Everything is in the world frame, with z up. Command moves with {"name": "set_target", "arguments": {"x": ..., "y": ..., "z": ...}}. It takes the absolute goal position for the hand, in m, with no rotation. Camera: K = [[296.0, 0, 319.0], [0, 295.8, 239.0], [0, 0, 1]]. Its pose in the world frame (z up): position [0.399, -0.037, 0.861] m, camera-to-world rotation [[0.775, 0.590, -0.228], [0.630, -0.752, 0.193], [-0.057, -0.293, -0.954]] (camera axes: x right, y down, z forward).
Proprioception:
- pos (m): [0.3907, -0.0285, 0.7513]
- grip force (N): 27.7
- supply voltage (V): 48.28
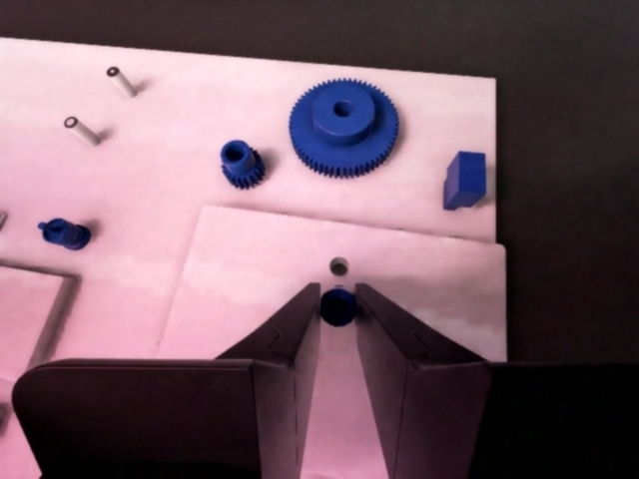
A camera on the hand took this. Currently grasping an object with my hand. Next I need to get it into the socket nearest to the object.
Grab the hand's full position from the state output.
[0.3907, -0.0285, 0.7513]
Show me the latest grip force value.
27.7 N
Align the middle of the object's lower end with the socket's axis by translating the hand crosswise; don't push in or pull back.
{"name": "set_target", "arguments": {"x": 0.3822, "y": -0.0171, "z": 0.7513}}
